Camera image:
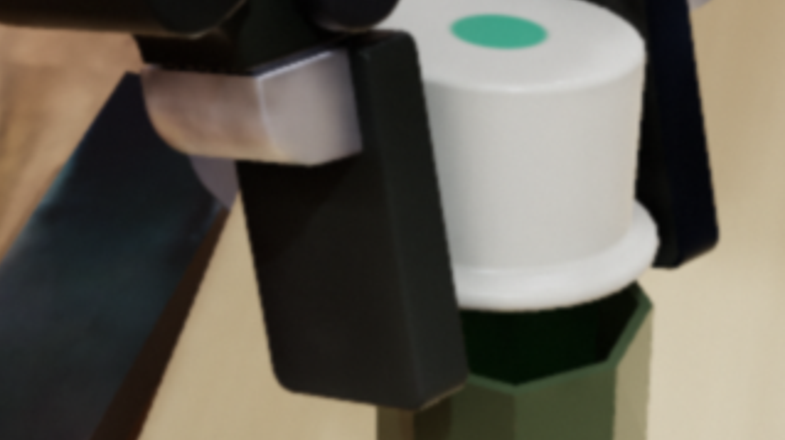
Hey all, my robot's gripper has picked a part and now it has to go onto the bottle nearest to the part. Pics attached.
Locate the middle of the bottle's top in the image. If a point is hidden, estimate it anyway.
(514, 304)

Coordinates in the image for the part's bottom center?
(485, 238)

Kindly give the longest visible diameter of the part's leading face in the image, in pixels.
344

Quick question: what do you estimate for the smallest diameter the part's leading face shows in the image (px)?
141

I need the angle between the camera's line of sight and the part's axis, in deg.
66

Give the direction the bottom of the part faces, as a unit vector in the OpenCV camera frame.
[-0.10, 0.92, 0.38]

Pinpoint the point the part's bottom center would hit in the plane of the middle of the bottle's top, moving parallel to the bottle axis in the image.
(485, 288)

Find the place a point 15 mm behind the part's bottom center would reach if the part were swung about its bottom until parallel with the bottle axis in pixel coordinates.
(487, 123)

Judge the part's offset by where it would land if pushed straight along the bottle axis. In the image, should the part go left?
No

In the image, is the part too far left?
Yes

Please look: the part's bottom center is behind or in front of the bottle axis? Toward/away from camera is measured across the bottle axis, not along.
behind

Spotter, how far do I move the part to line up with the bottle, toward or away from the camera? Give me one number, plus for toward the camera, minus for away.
+2.6 mm

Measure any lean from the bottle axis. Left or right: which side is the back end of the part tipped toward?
Right

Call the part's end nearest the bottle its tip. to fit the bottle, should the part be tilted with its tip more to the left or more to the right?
right

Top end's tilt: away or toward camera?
away
